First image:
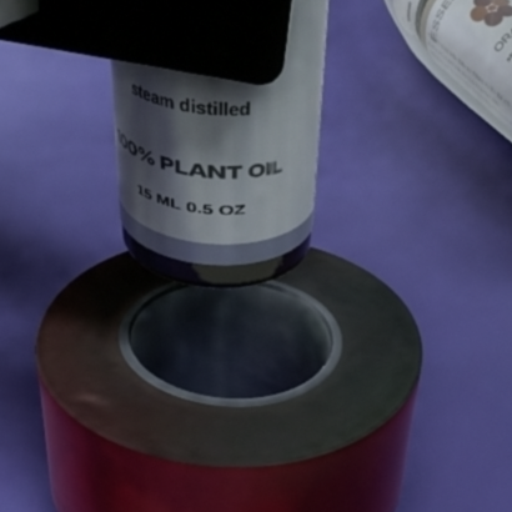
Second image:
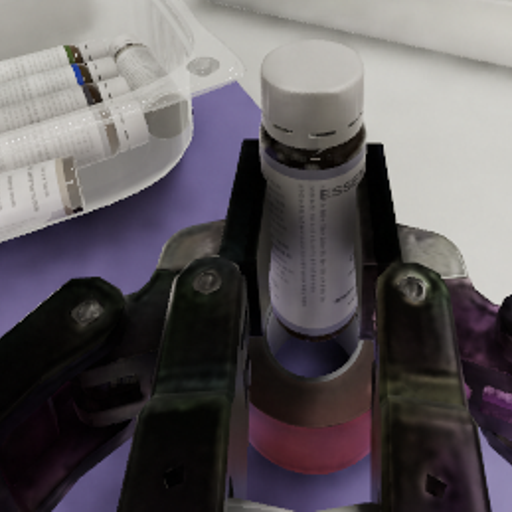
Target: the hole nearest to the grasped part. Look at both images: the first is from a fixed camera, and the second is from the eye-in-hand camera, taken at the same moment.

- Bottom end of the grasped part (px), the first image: [217, 242]
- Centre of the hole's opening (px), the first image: [230, 335]
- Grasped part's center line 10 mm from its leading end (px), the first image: [218, 169]
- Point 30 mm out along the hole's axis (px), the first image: [232, 127]
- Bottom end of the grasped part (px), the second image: [314, 302]
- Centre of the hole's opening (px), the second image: [313, 328]
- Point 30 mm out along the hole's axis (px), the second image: [314, 259]
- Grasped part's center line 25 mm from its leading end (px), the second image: [313, 239]
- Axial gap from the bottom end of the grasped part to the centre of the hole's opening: 14.5 mm
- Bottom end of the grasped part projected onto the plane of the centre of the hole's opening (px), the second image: [314, 334]
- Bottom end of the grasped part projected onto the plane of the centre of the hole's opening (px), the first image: [217, 335]

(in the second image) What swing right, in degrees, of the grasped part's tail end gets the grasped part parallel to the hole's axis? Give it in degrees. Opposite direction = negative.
0.8

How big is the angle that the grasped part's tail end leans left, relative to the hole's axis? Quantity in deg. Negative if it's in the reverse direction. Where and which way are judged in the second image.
0.8

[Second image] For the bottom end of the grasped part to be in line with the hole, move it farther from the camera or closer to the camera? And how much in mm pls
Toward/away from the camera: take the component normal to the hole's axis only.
1.7 mm farther

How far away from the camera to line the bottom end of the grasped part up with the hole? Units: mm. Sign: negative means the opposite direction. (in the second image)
1.7

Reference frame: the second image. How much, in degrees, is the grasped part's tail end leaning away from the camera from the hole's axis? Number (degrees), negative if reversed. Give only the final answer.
0.1

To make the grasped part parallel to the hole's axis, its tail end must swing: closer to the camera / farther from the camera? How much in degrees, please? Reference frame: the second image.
0.1° closer

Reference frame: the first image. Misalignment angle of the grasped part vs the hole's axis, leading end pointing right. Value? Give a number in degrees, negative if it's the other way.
-0.2
